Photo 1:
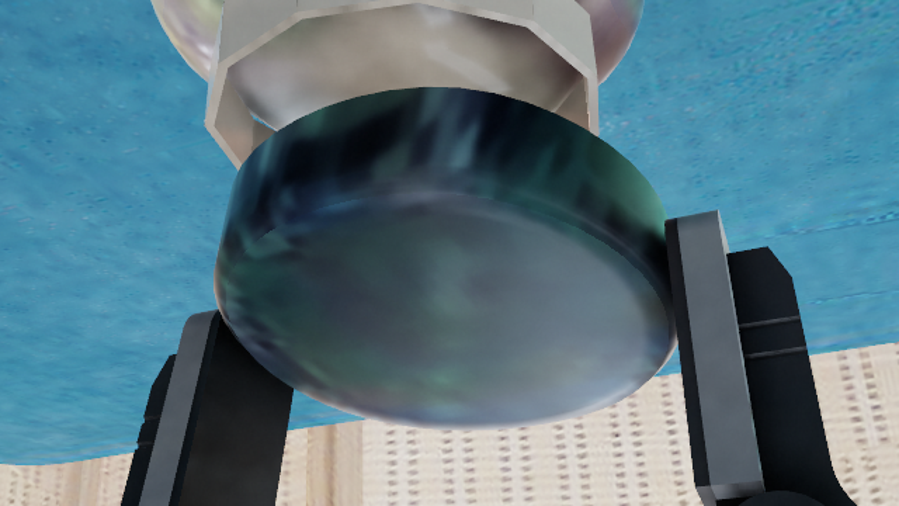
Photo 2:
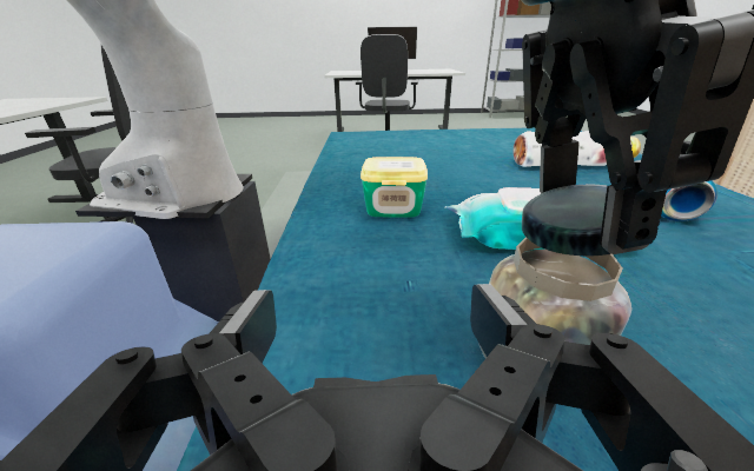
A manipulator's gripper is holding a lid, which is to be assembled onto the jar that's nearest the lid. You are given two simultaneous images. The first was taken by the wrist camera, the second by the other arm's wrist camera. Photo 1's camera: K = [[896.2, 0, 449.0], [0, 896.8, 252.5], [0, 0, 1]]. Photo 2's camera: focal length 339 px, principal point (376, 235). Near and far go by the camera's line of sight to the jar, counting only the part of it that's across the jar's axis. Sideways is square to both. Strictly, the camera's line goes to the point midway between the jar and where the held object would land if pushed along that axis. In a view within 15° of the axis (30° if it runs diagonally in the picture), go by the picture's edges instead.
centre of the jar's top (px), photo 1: (406, 130)
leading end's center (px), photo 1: (452, 251)
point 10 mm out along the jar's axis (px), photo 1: (407, 186)
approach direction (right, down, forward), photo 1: [-0.03, -0.90, 0.43]
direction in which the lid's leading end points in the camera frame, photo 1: [0.04, -0.81, 0.58]
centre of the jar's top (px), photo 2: (566, 256)
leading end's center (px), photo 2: (579, 226)
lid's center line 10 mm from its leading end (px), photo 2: (580, 212)
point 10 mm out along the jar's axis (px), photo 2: (571, 243)
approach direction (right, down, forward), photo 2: [0.01, 0.87, 0.49]
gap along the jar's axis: 20 mm
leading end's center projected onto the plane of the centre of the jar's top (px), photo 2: (571, 252)
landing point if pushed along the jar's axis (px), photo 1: (448, 140)

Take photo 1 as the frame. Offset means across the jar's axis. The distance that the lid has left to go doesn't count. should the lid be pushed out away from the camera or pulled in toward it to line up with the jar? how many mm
pulled in toward the camera, 3 mm

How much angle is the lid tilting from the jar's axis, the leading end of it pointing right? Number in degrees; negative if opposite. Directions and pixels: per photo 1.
4.4

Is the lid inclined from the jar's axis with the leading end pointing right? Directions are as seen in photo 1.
yes

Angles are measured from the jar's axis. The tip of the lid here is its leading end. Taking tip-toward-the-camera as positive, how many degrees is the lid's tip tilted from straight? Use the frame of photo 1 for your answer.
-10.1 degrees

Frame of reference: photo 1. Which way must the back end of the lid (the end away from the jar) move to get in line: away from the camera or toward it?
Away from the camera
